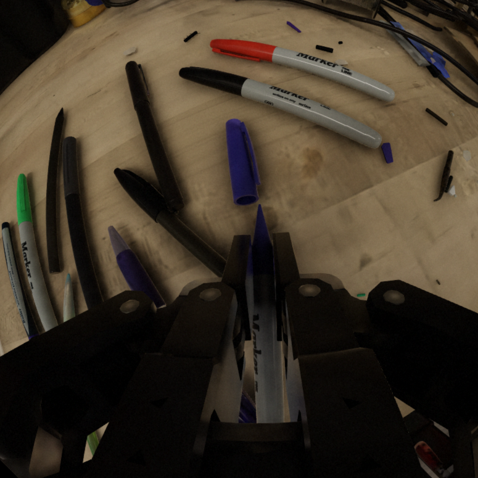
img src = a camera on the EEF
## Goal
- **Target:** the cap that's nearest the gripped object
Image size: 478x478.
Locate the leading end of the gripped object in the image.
x=259, y=204
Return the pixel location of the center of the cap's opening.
x=246, y=200
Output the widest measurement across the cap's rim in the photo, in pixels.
20 px
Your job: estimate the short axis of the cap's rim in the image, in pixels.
8 px
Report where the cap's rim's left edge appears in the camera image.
x=236, y=202
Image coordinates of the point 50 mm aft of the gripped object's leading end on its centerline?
x=266, y=321
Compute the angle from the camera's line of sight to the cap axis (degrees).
66 deg
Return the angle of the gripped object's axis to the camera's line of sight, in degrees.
63 deg
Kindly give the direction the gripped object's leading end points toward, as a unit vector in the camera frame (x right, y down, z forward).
[-0.04, -0.93, 0.37]
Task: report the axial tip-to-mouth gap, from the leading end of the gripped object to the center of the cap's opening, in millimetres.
5 mm
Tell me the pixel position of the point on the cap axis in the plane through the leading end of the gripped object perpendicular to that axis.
x=247, y=209
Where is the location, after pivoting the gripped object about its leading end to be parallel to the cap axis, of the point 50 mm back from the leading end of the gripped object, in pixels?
x=280, y=319
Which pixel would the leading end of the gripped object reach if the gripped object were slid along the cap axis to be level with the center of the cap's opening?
x=257, y=195
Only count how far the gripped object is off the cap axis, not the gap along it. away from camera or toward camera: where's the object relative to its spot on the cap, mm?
toward camera, 3 mm
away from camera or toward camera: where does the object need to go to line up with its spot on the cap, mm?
away from camera, 3 mm
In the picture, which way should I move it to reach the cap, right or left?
left
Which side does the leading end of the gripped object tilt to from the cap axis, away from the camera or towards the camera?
away
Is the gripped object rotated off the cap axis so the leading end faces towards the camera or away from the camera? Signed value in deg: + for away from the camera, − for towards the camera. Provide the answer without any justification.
+5
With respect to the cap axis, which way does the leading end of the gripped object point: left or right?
right
